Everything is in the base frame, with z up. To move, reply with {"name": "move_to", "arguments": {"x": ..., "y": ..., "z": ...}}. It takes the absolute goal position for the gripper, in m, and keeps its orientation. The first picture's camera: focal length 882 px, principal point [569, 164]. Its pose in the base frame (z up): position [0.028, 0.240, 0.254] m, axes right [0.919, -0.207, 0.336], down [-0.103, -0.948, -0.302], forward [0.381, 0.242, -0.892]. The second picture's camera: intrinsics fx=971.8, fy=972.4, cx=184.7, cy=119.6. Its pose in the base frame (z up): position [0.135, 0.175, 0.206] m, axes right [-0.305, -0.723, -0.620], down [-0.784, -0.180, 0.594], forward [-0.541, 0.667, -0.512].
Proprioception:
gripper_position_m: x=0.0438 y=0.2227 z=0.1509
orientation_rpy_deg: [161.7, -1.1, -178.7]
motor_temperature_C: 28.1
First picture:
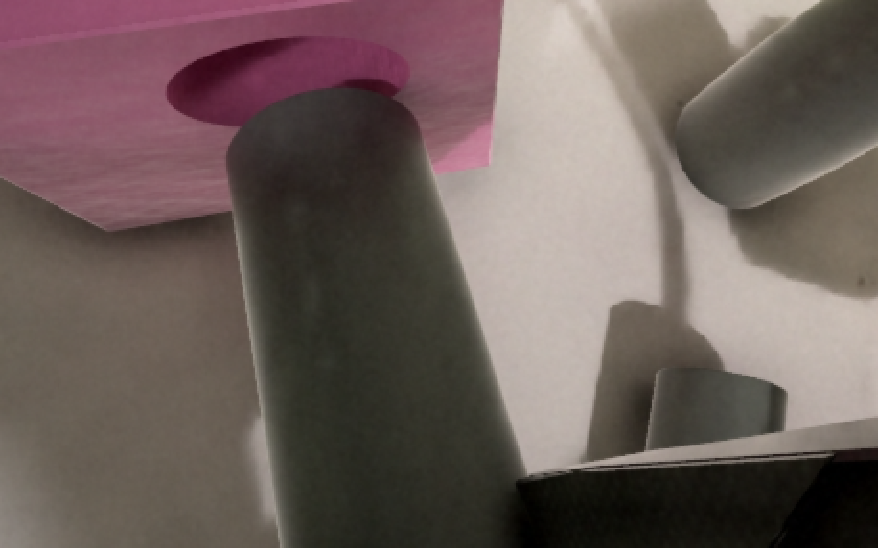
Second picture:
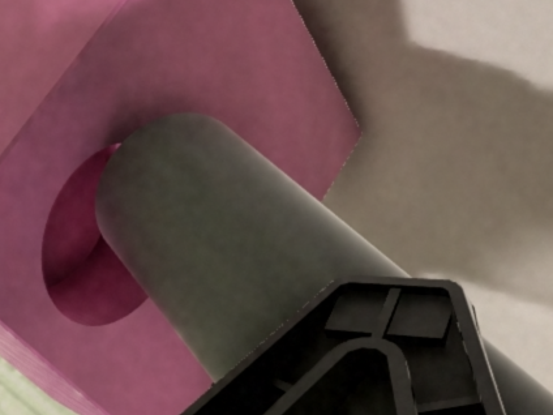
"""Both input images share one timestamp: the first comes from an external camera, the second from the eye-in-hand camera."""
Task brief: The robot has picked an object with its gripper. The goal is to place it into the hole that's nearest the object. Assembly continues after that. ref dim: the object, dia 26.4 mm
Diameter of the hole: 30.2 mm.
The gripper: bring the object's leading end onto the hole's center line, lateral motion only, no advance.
{"name": "move_to", "arguments": {"x": 0.0396, "y": 0.2227, "z": 0.1600}}
